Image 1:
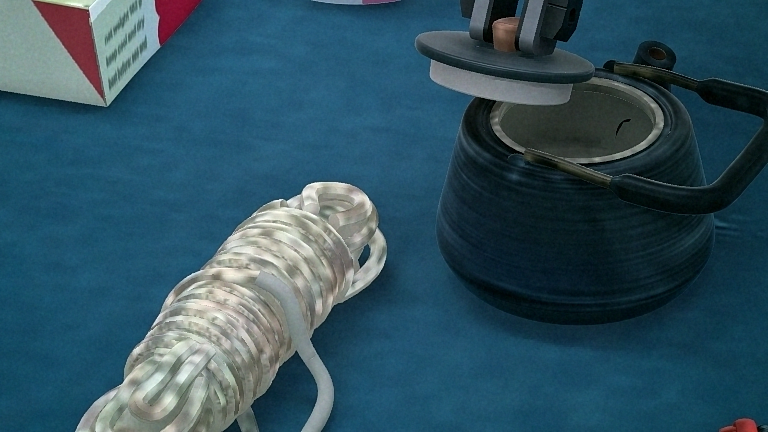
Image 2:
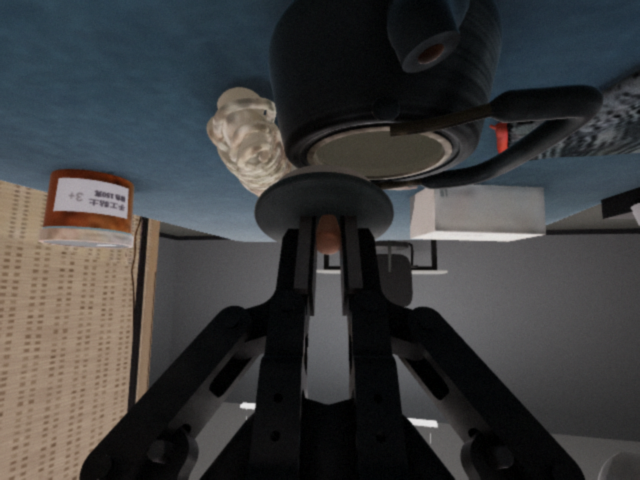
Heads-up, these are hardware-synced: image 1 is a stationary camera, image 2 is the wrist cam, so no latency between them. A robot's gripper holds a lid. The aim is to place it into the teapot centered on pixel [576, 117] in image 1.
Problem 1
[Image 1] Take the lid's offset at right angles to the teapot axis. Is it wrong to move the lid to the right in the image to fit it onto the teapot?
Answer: No

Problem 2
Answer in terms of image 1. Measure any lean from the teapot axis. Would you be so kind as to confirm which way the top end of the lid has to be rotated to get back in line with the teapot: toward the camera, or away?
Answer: Toward

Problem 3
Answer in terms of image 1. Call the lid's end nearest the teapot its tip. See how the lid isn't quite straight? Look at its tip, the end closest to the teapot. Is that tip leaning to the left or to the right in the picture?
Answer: Left

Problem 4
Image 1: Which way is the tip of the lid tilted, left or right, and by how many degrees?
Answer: Left, 9 degrees

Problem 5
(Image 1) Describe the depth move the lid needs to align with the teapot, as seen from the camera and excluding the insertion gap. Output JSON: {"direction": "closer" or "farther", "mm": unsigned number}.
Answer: {"direction": "farther", "mm": 4.0}
